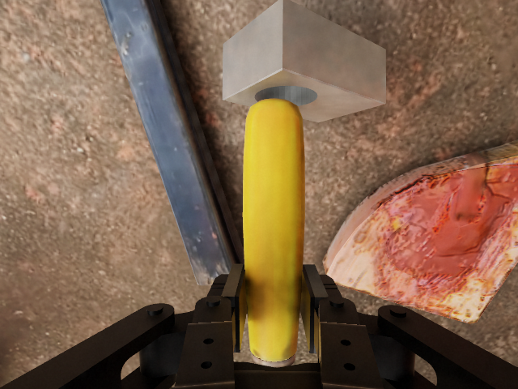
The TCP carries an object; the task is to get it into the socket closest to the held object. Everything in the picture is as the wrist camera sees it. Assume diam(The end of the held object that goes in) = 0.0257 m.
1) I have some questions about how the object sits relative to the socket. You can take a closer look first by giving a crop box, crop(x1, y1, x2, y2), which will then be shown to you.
crop(120, 0, 410, 290)
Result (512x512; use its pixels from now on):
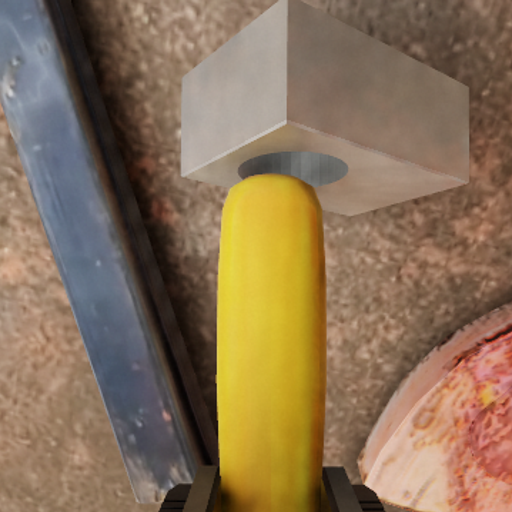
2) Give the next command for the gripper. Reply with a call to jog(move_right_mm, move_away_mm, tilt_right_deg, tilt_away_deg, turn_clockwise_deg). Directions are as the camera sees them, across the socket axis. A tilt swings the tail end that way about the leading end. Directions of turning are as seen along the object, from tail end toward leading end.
jog(5.1, 5.2, 0, -5, 0)
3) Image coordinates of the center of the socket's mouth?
x=292, y=171
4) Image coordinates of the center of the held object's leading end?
x=272, y=179
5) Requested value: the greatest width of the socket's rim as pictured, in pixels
111 px
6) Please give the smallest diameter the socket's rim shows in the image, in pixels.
38 px
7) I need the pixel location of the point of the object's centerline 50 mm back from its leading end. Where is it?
x=271, y=379
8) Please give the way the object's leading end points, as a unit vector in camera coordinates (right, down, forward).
[0.00, -1.00, -0.05]
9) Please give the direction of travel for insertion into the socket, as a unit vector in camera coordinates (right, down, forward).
[0.01, -1.00, 0.04]
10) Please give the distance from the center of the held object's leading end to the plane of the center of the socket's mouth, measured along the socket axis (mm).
4 mm
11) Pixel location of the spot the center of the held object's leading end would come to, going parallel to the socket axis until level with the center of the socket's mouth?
x=272, y=165
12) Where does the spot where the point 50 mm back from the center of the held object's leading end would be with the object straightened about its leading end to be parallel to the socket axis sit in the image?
x=270, y=380
